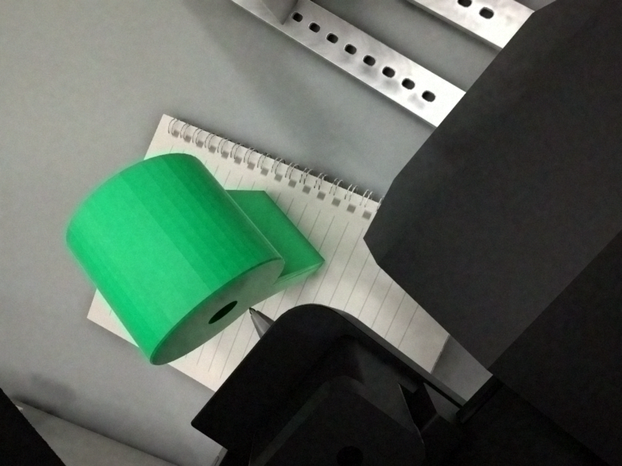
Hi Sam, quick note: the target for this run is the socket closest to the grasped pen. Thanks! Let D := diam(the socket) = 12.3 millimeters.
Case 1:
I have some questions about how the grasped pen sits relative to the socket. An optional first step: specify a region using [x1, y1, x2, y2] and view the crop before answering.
[180, 230, 310, 360]
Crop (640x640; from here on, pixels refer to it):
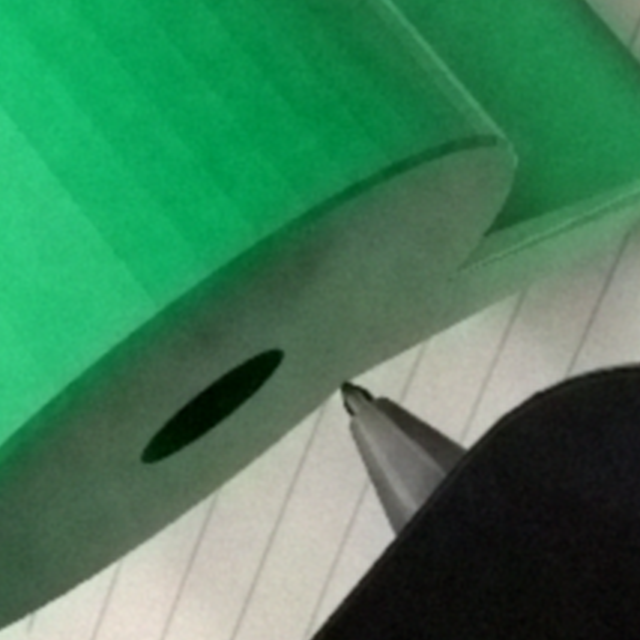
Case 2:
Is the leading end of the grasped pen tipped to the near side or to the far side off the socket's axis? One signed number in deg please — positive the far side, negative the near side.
15
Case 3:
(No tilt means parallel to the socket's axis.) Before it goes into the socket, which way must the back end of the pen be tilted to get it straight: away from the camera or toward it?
The back end must be tilted 15° away from the camera.
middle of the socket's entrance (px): [213, 406]
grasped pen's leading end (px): [343, 384]
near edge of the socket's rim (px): [199, 392]
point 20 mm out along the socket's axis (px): [389, 632]
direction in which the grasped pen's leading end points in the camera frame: [-0.65, -0.62, 0.44]
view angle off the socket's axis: 78 degrees
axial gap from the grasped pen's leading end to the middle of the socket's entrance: 5 mm
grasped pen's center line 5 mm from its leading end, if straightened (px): [387, 439]
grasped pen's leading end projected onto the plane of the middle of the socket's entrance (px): [303, 334]
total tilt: 15 degrees
